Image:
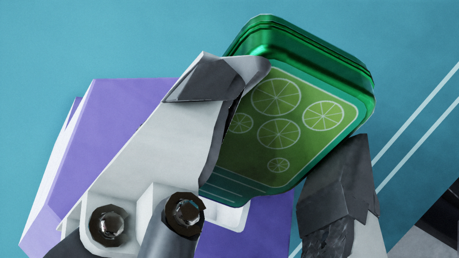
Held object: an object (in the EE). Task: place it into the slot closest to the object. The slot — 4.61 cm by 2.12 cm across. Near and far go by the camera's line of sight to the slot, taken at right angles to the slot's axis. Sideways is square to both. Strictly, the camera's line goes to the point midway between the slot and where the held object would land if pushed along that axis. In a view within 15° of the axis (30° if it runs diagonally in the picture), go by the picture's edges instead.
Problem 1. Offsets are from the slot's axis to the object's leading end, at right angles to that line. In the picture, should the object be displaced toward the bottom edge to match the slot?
No

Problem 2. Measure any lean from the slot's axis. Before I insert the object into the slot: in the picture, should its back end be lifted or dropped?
Dropped

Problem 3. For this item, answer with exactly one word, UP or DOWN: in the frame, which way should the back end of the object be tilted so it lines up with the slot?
DOWN

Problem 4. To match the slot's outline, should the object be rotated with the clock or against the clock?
with

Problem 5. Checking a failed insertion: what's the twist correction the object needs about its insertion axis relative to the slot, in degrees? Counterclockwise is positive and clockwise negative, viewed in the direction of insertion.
-2°

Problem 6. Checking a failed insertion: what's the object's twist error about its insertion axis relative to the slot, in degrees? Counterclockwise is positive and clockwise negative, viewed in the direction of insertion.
2°

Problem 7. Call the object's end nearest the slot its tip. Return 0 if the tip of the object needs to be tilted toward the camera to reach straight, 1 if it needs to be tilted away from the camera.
1

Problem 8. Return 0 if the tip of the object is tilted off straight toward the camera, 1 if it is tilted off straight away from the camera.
0

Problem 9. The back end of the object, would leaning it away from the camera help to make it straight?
No
